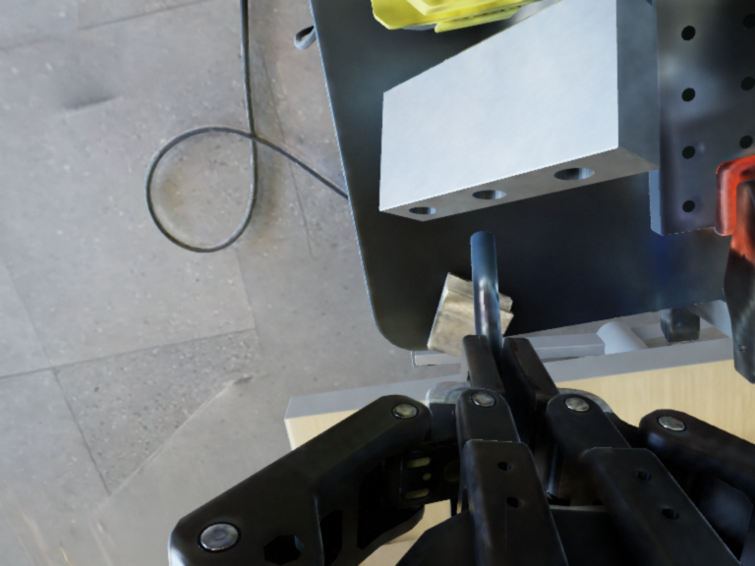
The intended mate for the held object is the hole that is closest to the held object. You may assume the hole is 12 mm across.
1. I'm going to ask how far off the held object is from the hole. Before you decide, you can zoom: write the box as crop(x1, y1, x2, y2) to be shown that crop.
crop(380, 130, 570, 320)
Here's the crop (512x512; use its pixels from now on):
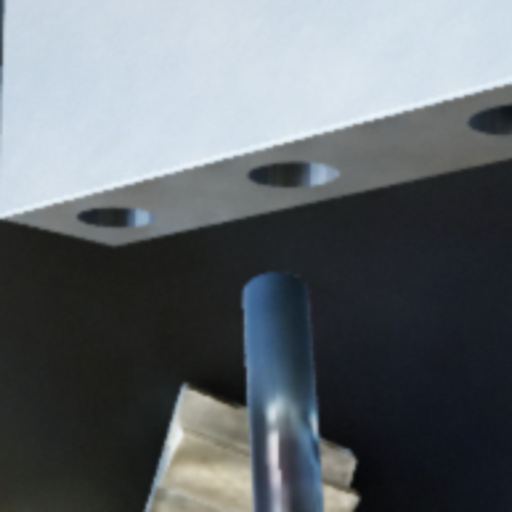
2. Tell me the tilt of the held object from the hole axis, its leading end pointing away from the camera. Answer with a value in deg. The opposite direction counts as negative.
+25
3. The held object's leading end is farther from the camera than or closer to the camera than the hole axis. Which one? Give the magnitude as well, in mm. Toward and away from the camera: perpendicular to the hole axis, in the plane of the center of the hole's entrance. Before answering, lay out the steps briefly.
Leading end at (275, 289), hole at (292, 175)
Gap along the axis ≈ 16.0 mm
Pushed straight in, it lands at (277, 171)
Its miss has a component of 3.5 px closer to the camera
Scale that way ≈ 2.1 px/mm
Offset = 3.5 / 2.1 = 1.7 mm
Final answer: 1.7 mm closer
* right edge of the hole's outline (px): (339, 174)
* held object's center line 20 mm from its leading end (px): (283, 418)
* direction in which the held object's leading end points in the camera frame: [0.05, -0.85, 0.53]
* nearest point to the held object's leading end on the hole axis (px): (291, 292)
